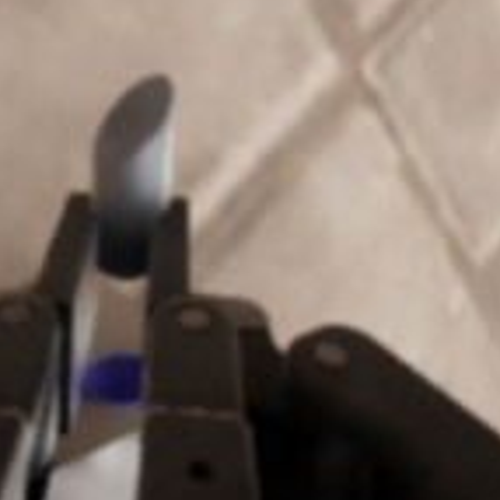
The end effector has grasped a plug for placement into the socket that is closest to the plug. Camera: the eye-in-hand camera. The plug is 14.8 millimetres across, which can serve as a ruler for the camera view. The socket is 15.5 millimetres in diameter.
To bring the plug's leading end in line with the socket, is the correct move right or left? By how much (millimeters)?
0.5 mm right
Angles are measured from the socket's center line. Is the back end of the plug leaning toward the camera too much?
Yes
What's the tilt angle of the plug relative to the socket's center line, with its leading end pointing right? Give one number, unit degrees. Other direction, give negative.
0
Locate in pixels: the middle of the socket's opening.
[123, 378]
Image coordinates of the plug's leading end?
[126, 262]
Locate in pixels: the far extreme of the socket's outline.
[124, 355]
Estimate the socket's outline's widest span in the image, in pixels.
79
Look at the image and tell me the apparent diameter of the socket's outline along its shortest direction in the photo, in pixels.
48
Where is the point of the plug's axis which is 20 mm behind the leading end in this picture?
[130, 166]
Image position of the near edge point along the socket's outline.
[122, 404]
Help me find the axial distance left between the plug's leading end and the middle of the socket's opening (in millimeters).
23.1
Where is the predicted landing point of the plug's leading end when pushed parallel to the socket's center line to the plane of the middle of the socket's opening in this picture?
[120, 383]
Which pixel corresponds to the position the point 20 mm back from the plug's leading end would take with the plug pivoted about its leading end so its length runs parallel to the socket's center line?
[131, 158]
